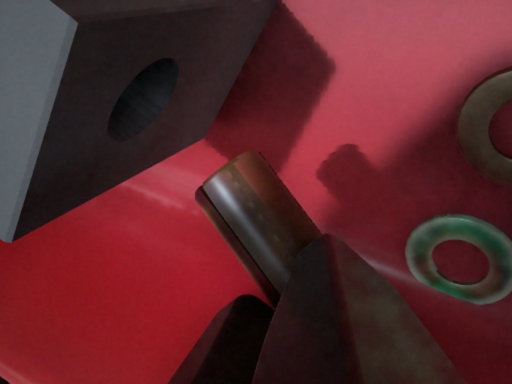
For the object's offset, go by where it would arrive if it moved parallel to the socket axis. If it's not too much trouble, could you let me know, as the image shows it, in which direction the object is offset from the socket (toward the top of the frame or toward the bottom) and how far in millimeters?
Toward the bottom of the frame, 0.8 mm

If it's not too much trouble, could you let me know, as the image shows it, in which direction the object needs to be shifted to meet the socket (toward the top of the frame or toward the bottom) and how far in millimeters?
Toward the top of the frame, 0.8 mm

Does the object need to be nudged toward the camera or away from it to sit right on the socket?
Toward it

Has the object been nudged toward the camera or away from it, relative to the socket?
Away from it

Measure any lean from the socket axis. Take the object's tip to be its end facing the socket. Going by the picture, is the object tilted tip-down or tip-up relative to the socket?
tip-up

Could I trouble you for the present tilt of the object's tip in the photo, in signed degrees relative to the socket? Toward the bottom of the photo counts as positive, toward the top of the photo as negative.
-14.9°
